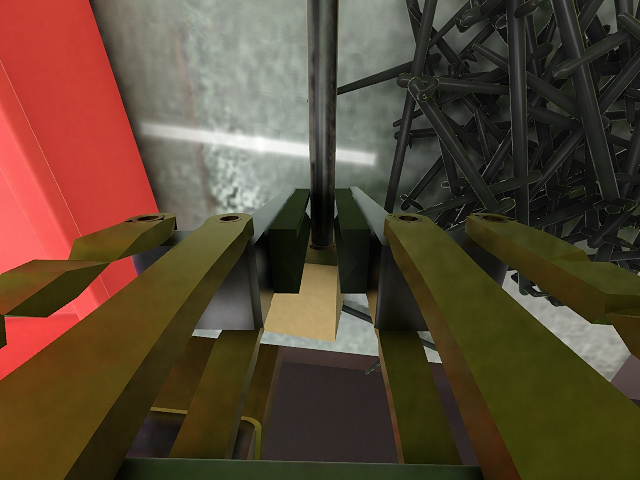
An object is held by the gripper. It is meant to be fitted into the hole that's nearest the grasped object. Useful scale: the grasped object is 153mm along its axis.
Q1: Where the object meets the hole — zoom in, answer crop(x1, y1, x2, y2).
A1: crop(280, 180, 380, 280)
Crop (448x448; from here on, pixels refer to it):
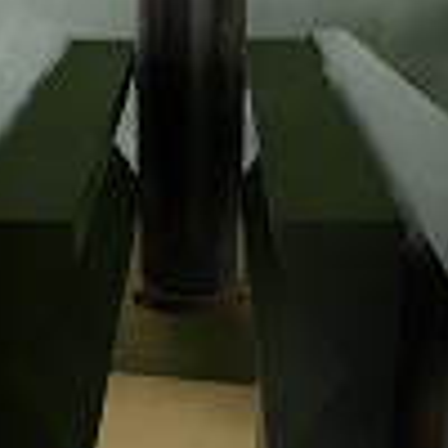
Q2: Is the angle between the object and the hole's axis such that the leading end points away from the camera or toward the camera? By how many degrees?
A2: Away, 3°
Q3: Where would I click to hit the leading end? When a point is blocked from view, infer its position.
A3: [190, 287]
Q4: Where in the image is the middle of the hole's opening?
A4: [189, 297]
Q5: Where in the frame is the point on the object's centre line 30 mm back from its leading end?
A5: [190, 46]
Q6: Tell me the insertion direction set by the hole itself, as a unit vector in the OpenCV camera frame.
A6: [0.00, 0.94, 0.35]
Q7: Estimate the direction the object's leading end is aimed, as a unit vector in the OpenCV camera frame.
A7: [0.00, 0.91, 0.41]
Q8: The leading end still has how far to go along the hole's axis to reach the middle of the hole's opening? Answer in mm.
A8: 2.0 mm
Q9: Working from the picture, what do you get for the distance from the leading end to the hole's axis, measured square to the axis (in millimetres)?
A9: 1.5 mm
